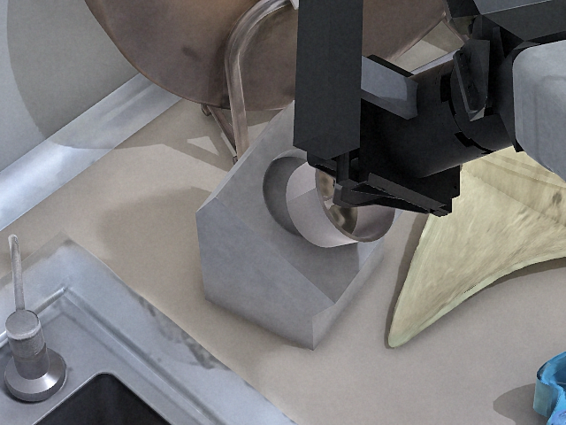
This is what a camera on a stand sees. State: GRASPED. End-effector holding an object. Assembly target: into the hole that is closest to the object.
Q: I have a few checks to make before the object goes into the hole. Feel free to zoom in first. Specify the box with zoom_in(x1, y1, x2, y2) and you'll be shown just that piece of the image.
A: zoom_in(190, 70, 430, 310)
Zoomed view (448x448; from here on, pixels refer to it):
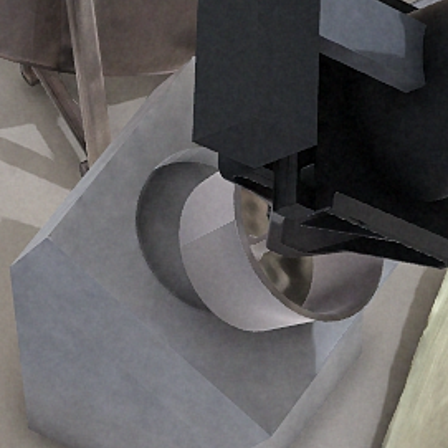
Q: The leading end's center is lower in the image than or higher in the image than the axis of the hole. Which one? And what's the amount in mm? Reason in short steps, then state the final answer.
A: Leading end at [242, 252], hole at [216, 230]
Gap along the axis ≈ 20.8 mm
Pushed straight in, it lands at [217, 269]
Its miss has a component of 39.4 px toward the bottom of the picture
Scale that way ≈ 2.72 px/mm
Offset = 39.4 / 2.72 = 14.5 mm
So: 14.5 mm lower
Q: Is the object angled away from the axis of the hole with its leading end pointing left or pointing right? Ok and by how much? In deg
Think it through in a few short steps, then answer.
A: Leading end at [242, 252]
10 mm back along its center line: [260, 244]
If it were straight, that would be at [254, 244]
The difference has a component of 7.4 px right
At about 2.69 px/mm, that's 7.4 / 2.69 = 2.8 mm
Its back end leans asin(2.8 / 10) = 16° that way, so its leading end points left
So: 16° left
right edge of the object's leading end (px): [303, 269]
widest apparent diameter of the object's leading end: 163 px
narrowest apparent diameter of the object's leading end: 116 px
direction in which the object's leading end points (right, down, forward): [-0.63, 0.27, 0.73]
